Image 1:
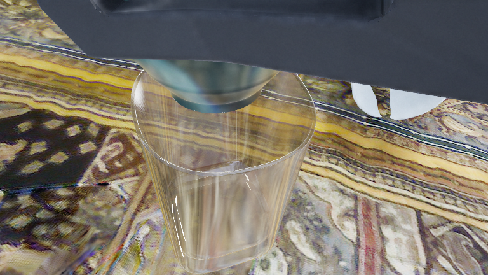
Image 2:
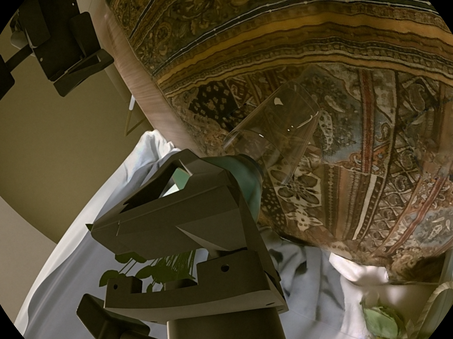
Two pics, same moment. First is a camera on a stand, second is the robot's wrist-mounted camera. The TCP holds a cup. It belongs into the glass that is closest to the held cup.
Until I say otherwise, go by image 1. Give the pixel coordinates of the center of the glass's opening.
(223, 98)
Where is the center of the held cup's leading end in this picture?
(216, 84)
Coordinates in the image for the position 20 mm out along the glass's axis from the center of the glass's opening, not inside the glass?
(225, 54)
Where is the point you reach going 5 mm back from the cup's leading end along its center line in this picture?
(215, 72)
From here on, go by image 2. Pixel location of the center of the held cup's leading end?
(249, 168)
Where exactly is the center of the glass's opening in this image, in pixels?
(254, 161)
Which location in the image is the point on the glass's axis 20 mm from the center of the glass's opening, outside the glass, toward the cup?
(242, 177)
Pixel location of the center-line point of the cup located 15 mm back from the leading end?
(237, 179)
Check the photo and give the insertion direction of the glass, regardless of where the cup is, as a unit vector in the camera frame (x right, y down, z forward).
[0.57, -0.70, 0.43]
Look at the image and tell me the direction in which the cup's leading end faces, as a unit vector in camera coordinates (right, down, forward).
[0.68, -0.60, 0.42]
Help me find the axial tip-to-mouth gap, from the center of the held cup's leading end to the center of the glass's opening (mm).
7.8 mm
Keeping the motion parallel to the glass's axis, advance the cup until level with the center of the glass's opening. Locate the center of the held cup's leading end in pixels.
(253, 162)
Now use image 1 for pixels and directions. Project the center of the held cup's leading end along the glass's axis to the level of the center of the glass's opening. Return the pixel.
(216, 100)
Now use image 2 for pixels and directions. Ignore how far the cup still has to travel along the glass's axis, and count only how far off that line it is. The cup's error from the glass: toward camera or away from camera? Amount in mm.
Away from camera, 3.1 mm.
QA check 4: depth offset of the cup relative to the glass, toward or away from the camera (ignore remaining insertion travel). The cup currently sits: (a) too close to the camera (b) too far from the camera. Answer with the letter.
b
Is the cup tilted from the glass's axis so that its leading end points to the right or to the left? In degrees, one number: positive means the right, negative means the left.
8.1
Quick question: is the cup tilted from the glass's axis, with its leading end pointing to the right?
Yes
